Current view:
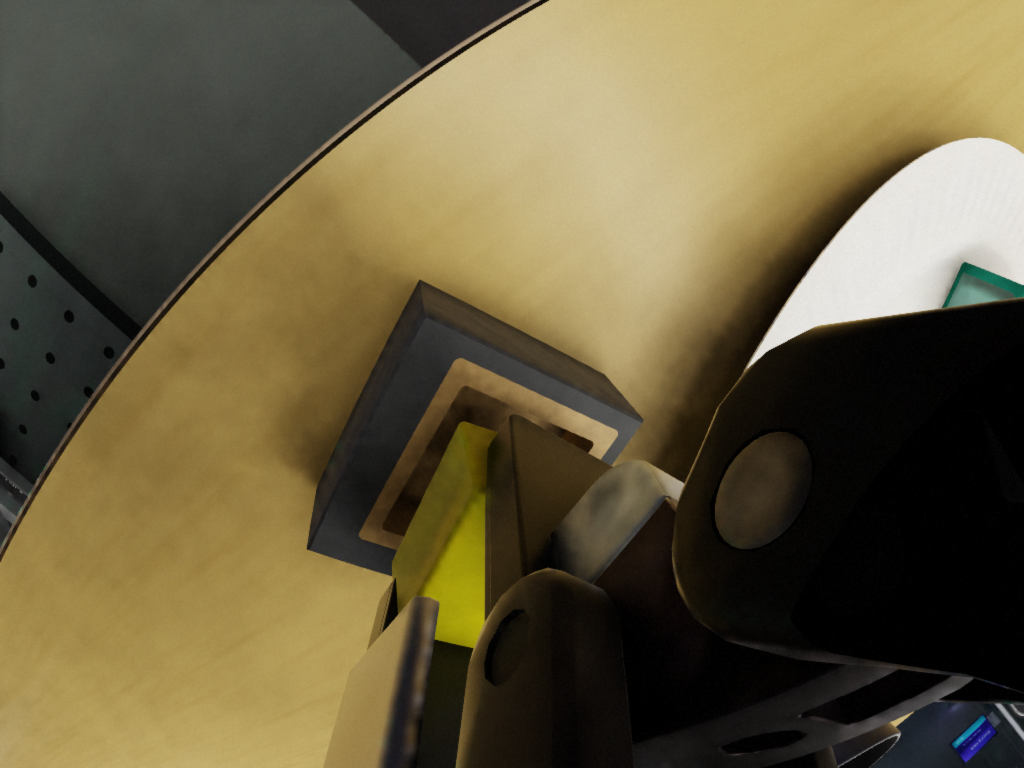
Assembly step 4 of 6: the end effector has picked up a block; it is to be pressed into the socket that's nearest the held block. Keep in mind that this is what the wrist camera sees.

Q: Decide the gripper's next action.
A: Roll the block 5 degrees clockwise, as seen from its rear end. Move the block 2.0 mm to the near side. Then guide it straight in.
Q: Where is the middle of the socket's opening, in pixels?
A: (486, 488)
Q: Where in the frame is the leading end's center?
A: (493, 516)
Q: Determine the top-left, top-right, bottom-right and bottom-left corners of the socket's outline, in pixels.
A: (463, 383), (595, 442), (504, 566), (379, 528)
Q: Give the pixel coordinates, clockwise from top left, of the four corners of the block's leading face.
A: (460, 417), (601, 463), (518, 588), (390, 561)
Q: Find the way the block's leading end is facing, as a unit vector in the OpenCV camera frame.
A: [-0.20, -0.43, 0.88]
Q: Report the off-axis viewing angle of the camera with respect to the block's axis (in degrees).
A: 42
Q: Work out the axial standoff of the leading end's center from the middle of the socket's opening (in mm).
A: 5.5
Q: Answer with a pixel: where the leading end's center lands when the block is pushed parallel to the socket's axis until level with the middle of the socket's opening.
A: (487, 496)
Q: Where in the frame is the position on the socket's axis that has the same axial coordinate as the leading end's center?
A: (491, 507)
